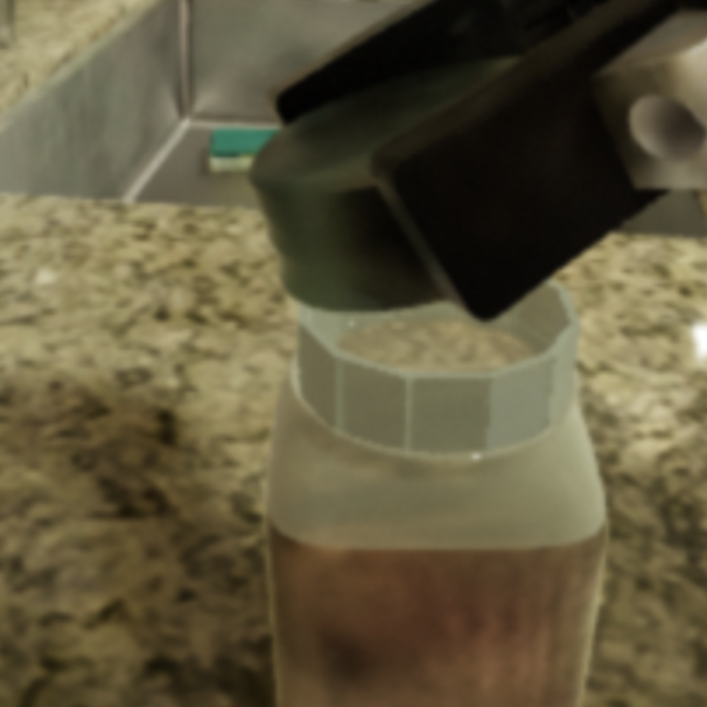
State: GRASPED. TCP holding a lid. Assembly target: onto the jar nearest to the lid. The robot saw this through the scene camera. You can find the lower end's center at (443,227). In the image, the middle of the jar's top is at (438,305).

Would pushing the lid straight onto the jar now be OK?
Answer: Not yet. Swing the lid's top 19° right, pivoting on its lower end. Then guide it straight on.
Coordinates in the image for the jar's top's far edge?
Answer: (441,245)
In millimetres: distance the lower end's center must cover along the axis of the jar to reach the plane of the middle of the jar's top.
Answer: 11.7 mm
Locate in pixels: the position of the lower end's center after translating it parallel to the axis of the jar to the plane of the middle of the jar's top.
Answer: (438,305)
